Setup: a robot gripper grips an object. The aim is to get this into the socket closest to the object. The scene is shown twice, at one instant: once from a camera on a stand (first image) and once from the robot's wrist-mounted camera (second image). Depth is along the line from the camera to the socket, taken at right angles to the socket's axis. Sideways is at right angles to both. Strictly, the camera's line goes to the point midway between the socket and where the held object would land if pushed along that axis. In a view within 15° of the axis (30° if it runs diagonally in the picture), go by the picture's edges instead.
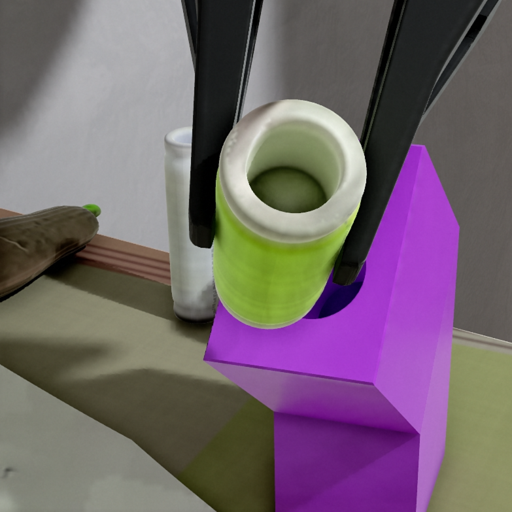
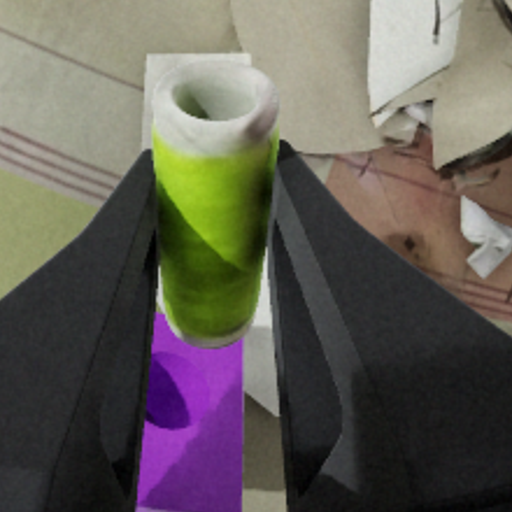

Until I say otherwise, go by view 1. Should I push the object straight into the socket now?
No. Tilt the object's rear end 22 deg left and 5 deg up in the image, pivoting on its leading end. Shift the object 2.3 mm right and 10.4 mm up in the image. Then push it straight in.
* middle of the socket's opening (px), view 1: [316, 270]
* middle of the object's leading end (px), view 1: [268, 278]
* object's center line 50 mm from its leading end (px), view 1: [286, 198]
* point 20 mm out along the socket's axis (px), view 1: [289, 236]
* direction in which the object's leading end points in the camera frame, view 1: [-0.18, 0.31, 0.93]
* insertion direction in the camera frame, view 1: [0.19, 0.40, 0.90]
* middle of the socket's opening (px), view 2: [168, 390]
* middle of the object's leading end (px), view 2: [210, 314]
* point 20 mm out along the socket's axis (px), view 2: [199, 361]
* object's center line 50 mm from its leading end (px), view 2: [214, 161]
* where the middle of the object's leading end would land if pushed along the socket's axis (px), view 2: [172, 354]
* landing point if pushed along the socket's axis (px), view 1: [304, 316]
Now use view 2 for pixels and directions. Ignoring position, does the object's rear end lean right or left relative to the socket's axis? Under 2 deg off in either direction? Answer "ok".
left
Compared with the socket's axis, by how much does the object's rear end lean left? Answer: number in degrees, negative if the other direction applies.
+19
